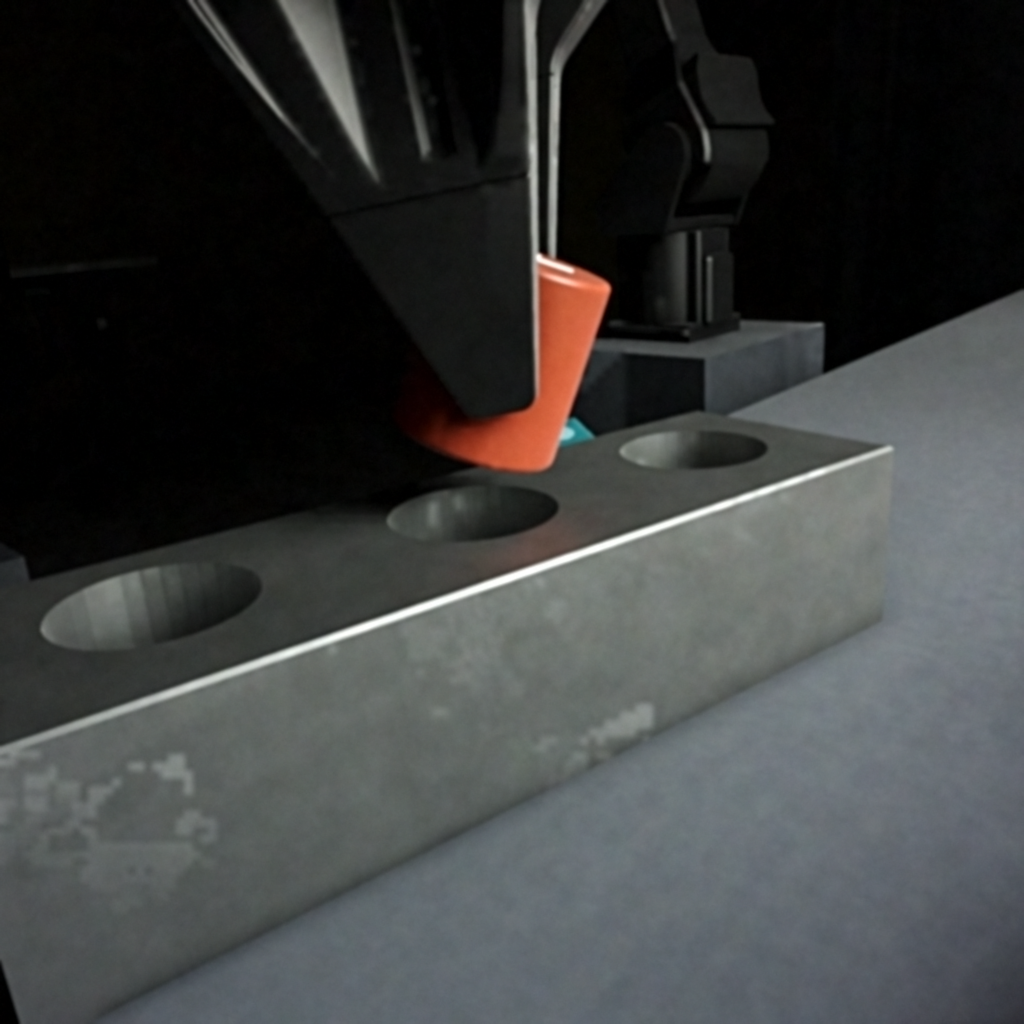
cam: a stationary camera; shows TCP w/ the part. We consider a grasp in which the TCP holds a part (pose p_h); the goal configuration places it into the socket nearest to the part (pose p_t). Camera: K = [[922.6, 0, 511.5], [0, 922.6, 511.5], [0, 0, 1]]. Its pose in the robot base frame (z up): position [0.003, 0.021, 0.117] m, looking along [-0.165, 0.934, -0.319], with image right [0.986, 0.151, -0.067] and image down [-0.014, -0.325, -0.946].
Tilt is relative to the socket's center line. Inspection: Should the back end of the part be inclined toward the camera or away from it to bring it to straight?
The back end should be inclined 4° away from the camera.
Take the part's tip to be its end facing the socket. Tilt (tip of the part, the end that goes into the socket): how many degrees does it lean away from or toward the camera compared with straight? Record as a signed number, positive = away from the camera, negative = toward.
4°
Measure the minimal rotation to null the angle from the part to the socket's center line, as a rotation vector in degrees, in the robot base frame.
[1, -22, 0]
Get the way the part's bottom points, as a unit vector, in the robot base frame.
[-0.37, -0.02, -0.93]
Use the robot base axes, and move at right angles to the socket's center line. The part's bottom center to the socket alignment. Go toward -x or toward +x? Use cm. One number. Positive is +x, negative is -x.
0.0
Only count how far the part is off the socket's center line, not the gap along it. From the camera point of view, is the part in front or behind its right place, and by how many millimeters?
Behind, 5 mm
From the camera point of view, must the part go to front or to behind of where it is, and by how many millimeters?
To front, 5 mm
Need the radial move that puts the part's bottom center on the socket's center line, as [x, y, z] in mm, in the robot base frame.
[0.2, -5.5, 0.0]
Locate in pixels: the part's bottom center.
x=472, y=440
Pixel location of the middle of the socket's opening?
x=473, y=511
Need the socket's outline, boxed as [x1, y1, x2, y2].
[388, 485, 558, 542]
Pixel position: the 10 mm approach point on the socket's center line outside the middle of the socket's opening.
x=468, y=455
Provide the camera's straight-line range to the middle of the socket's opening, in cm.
15.9 cm
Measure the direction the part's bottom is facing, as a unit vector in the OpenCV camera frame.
[-0.31, 0.89, 0.34]
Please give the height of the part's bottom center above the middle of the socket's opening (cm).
1.1 cm
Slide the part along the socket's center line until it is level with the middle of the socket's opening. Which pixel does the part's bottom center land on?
x=477, y=501
